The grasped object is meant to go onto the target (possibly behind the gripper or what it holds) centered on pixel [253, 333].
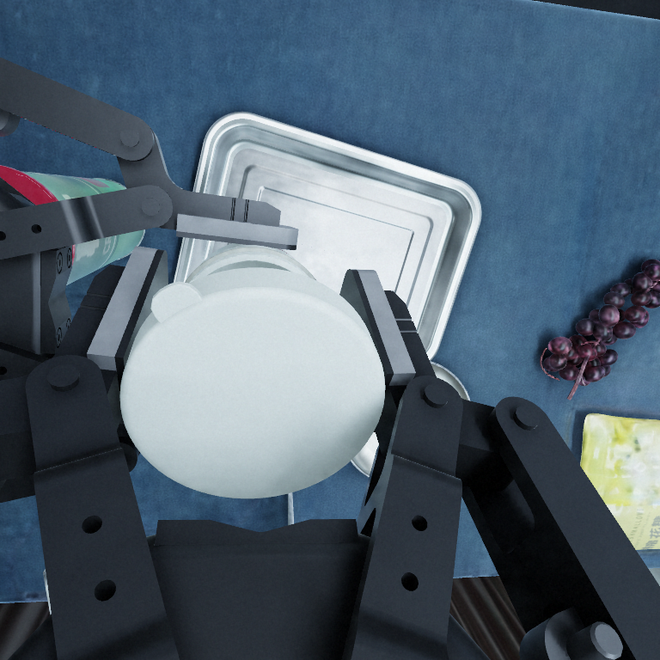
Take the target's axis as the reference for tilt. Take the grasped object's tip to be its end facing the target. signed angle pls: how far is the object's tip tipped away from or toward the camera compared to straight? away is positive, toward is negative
-16°
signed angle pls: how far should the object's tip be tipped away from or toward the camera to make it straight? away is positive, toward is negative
+16°
